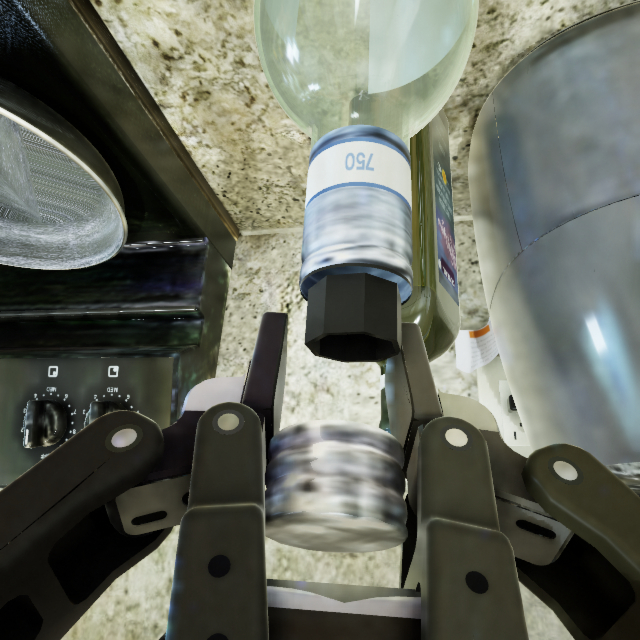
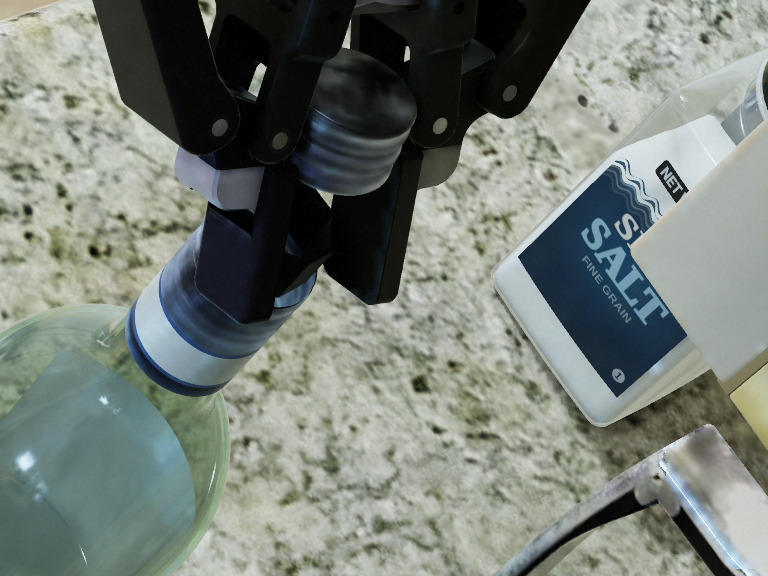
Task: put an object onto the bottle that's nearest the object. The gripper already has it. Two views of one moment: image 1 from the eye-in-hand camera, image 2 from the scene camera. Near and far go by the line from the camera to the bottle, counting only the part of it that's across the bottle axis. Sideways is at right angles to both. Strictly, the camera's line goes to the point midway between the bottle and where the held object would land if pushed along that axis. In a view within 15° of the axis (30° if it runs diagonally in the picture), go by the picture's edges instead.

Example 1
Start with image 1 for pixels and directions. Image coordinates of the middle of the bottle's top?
x=353, y=348
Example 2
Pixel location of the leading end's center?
x=336, y=448
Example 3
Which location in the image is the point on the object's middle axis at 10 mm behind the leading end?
x=334, y=494
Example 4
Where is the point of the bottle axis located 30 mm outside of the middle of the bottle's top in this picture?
x=349, y=476
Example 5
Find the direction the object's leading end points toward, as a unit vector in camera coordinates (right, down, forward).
[0.06, -0.79, 0.62]
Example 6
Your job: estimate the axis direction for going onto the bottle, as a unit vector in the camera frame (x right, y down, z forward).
[0.06, -0.92, 0.38]
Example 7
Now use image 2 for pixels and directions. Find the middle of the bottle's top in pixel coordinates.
x=292, y=217
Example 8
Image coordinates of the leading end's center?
x=326, y=151
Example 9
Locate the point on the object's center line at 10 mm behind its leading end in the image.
x=341, y=117
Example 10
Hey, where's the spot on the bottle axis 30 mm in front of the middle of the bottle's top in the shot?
x=355, y=147
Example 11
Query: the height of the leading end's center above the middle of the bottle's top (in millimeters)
25
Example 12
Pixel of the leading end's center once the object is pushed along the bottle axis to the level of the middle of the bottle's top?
x=274, y=208
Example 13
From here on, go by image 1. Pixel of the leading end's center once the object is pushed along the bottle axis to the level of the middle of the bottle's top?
x=340, y=343
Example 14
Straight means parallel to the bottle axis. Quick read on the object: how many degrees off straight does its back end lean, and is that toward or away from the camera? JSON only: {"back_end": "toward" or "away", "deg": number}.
{"back_end": "toward", "deg": 16}
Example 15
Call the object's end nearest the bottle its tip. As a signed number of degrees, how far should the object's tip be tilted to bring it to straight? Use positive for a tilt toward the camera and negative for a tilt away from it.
+16°
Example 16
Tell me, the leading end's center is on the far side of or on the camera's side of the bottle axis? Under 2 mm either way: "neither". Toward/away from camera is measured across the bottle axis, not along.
Camera's side
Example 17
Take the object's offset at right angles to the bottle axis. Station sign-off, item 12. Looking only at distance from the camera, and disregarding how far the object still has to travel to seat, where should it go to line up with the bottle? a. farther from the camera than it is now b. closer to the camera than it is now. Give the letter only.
a
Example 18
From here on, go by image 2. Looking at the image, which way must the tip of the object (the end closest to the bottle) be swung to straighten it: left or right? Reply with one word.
left
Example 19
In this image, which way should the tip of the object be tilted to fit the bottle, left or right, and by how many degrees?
Left, 14 degrees
